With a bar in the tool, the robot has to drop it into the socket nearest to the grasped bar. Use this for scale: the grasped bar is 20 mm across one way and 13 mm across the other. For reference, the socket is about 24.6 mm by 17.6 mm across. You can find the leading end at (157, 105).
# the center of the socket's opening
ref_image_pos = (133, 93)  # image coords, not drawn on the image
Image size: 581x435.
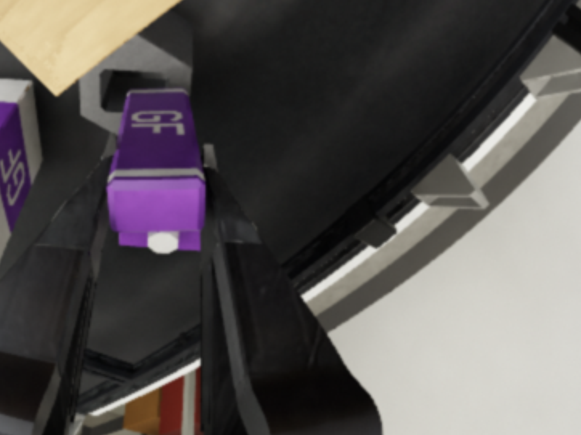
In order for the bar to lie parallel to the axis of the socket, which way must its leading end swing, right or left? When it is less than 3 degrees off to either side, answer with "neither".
neither
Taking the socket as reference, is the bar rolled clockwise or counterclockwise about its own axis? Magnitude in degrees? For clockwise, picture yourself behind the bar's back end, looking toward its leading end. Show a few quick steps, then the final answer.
Across its leading end, its midline runs from (128, 105) to (187, 104)
Matched to the socket, that would run from (128, 103) to (187, 106)
So it's rolled about 5° counterclockwise
Final answer: 5 degrees counterclockwise
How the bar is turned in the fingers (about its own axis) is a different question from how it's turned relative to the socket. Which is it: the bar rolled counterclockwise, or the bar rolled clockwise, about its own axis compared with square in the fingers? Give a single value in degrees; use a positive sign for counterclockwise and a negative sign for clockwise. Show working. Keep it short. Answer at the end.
Across its leading end, its midline runs from (128, 105) to (187, 104)
Square in the fingers, that would run from (128, 102) to (187, 107)
So it's rolled about 7° counterclockwise
Final answer: 7
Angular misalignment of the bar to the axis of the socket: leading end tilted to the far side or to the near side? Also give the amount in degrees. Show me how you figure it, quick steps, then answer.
Leading end at (157, 105)
50 mm back along its center line: (157, 177)
If it were straight, that would be at (144, 210)
The difference has a component of 31.2 px to the near side
At about 3.06 px/mm, that's 31.2 / 3.06 = 10.2 mm
Its back end leans asin(10.2 / 50) = 12° that way, so its leading end points to the far side
Final answer: 12 degrees to the far side
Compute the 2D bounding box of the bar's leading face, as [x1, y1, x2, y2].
[127, 86, 187, 123]
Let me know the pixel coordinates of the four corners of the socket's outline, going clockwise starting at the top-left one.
(99, 68), (169, 73), (166, 116), (100, 111)
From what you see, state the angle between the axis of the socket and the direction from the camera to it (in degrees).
30
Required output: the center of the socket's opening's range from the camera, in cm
15.5 cm
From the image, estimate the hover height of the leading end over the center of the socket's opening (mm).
8.2
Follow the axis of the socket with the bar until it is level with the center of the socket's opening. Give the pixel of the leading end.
(159, 93)
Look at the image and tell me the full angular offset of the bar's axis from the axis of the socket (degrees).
12
